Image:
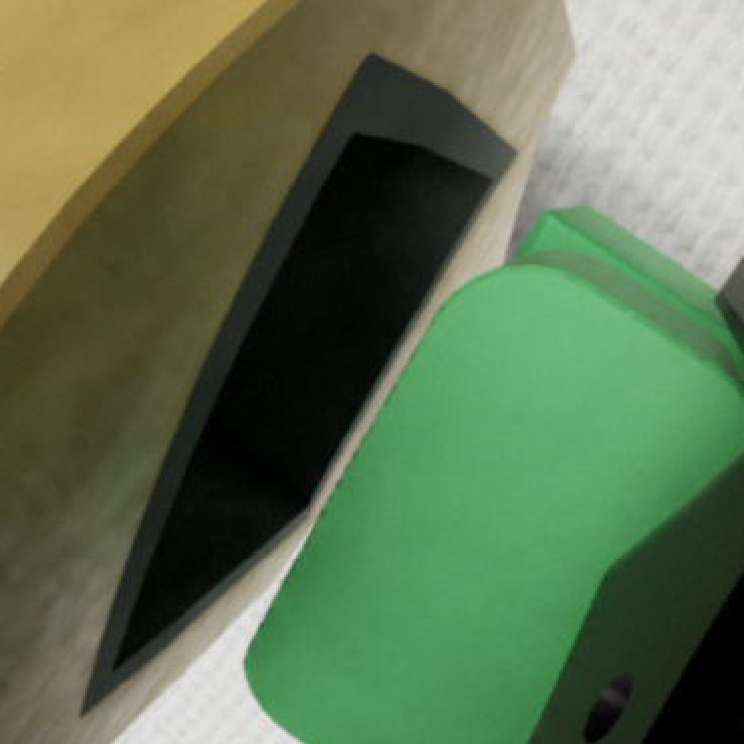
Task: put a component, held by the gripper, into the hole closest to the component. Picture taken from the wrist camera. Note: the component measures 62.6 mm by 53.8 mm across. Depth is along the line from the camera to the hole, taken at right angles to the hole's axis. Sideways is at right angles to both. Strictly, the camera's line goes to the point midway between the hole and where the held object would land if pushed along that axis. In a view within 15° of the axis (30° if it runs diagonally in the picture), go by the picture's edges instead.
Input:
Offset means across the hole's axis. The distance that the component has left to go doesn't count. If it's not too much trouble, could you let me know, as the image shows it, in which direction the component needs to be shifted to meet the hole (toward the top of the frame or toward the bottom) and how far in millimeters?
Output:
Toward the bottom of the frame, 4 mm
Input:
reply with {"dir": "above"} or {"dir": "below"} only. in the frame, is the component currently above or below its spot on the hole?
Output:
{"dir": "above"}
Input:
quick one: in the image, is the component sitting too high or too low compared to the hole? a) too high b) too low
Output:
a
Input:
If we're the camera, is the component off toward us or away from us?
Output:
away from us
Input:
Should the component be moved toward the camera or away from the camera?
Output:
toward the camera
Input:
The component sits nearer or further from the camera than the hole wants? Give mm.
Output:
Further, 3 mm.
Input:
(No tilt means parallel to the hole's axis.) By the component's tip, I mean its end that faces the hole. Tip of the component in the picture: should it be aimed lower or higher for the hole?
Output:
lower
